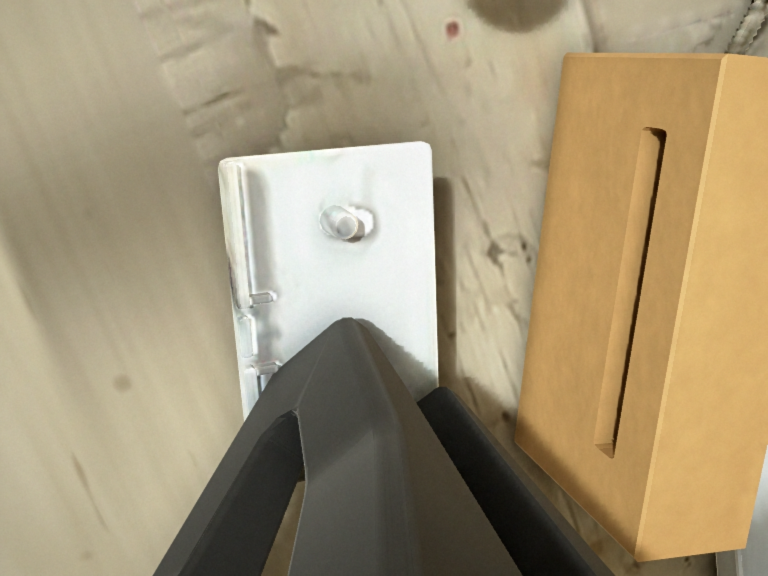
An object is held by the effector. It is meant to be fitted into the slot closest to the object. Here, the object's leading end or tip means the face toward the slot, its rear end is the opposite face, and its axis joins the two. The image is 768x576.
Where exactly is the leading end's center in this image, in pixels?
(434, 304)
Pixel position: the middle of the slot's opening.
(627, 298)
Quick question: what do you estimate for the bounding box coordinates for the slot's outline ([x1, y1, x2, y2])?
[592, 125, 667, 461]
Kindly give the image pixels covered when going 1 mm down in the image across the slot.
7.2
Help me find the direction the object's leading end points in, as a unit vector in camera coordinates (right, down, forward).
[0.93, -0.14, 0.33]
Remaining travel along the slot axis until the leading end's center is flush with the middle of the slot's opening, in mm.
27.3 mm
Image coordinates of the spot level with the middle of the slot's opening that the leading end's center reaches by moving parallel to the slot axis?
(610, 301)
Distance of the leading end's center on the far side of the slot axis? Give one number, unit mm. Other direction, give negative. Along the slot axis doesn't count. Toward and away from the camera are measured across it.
4.2
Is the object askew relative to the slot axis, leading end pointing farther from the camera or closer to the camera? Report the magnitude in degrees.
Farther, 1 degree
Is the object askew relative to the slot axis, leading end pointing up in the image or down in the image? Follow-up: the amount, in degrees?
Up, 8 degrees
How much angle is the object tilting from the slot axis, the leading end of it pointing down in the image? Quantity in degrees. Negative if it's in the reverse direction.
-8
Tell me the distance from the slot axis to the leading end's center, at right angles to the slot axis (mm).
4.3 mm
